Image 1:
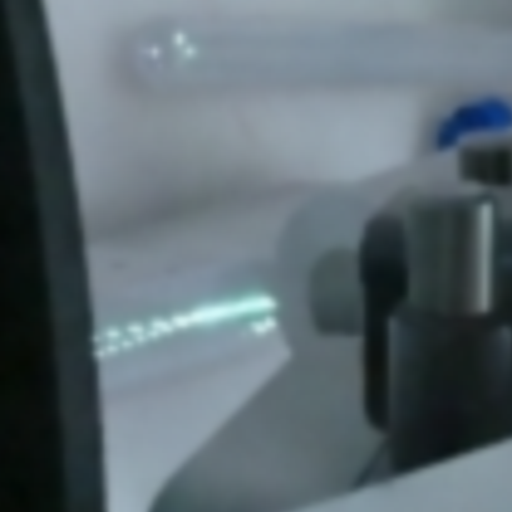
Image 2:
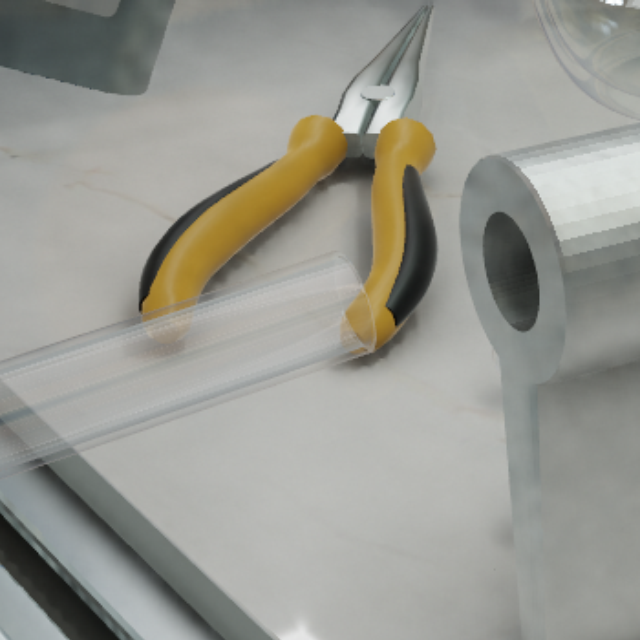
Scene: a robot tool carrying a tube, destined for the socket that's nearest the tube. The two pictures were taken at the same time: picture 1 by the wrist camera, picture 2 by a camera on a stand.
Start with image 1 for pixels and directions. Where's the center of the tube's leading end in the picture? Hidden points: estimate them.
x=241, y=305
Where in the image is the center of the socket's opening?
x=350, y=307
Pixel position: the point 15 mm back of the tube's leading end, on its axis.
x=146, y=332
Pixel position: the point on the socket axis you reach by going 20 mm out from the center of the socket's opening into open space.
x=251, y=348
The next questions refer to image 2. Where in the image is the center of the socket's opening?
x=510, y=272
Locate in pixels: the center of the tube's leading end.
x=354, y=301
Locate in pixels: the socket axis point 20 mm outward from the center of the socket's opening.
x=368, y=307
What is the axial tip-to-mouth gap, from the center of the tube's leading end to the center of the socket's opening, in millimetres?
20 mm
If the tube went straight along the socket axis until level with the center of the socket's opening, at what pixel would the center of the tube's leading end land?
x=492, y=267
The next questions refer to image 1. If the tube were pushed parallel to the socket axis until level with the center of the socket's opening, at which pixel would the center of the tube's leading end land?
x=340, y=267
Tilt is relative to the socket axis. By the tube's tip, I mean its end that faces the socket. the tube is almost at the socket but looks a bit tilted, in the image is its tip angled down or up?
its tip is angled down.
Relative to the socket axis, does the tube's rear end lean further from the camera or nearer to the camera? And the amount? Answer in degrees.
Further, 5°
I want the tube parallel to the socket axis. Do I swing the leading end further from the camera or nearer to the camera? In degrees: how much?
Further, 5°
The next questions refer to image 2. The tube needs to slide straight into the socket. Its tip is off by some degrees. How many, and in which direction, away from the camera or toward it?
4 degrees, toward the camera.
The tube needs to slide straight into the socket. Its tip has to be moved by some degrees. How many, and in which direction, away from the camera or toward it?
4 degrees, away from the camera.
